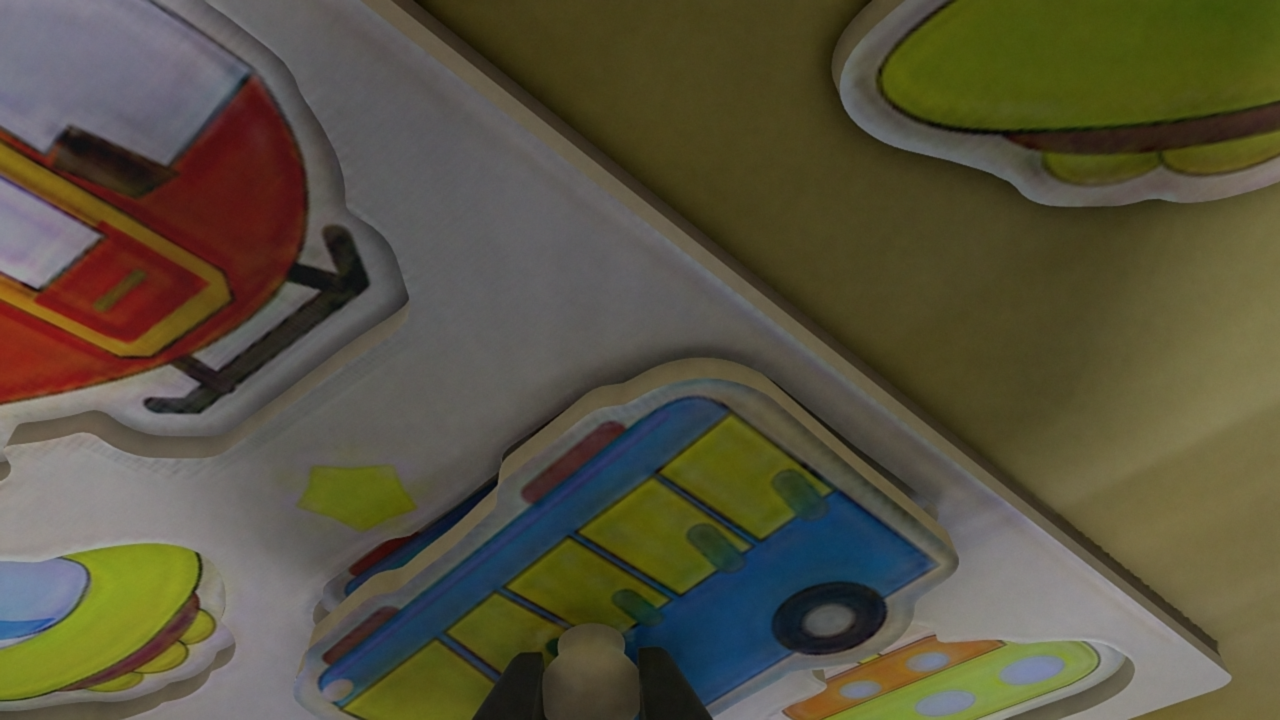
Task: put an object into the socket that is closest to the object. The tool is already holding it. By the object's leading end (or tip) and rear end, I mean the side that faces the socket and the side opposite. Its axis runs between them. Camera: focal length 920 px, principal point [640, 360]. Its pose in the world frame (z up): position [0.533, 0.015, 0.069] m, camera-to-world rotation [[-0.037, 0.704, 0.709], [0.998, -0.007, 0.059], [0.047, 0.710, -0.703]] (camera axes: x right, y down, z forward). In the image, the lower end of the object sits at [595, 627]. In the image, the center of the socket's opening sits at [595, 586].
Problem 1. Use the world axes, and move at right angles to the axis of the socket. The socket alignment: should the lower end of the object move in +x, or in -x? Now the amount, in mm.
+x, 3 mm
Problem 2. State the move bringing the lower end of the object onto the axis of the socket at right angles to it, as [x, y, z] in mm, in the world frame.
[2.6, 0.0, 0.0]
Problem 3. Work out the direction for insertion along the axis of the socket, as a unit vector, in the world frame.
[0.00, 0.00, -1.00]
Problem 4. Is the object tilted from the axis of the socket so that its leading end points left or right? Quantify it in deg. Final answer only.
Right, 0.2°
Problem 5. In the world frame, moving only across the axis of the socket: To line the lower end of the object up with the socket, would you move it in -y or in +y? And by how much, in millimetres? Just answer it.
0 mm
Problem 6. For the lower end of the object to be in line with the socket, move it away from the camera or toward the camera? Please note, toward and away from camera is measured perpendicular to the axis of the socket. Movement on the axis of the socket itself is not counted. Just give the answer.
Away
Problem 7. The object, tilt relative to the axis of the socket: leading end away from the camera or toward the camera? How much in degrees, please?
Away, 9.1°
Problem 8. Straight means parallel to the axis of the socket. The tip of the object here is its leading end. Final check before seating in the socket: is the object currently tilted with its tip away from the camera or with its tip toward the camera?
It is tilted with its tip 9.1° away from the camera.
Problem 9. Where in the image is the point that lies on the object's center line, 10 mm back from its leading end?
[596, 700]
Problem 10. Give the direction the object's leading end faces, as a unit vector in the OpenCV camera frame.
[-0.05, -0.59, 0.81]
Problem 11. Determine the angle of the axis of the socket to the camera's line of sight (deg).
59.0°
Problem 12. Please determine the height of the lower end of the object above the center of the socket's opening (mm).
7 mm
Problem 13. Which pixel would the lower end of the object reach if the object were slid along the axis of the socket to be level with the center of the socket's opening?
[594, 575]
